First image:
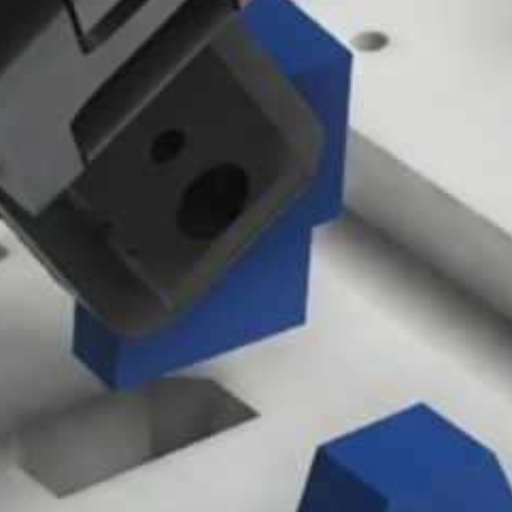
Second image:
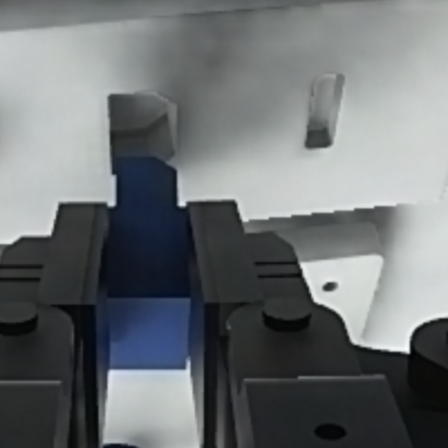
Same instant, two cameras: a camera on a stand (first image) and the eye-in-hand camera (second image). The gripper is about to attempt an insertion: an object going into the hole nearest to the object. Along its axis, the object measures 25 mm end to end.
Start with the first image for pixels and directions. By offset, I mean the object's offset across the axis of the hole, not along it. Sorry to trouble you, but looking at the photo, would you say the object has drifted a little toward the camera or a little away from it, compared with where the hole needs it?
away
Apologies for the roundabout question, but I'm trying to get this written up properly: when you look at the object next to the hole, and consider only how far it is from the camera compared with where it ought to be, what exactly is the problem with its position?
It's too far from the camera
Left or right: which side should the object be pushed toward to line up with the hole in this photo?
left
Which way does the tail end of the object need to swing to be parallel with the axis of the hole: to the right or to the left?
left
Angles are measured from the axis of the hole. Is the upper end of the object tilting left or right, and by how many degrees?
Right, 5 degrees
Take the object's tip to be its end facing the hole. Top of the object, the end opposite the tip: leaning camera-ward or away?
Camera-ward
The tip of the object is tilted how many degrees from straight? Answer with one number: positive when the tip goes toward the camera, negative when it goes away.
-4°
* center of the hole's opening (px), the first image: (122, 427)
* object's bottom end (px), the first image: (177, 327)
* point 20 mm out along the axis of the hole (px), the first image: (112, 205)
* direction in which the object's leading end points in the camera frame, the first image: [-0.06, 0.83, 0.56]
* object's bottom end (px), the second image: (145, 192)
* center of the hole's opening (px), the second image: (142, 134)
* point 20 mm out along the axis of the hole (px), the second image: (159, 238)
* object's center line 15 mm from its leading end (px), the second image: (147, 274)
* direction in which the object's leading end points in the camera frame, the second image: [0.00, -0.79, 0.62]
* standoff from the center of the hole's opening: 7.3 mm
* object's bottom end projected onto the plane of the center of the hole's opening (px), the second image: (140, 156)
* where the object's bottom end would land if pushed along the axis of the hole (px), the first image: (180, 407)
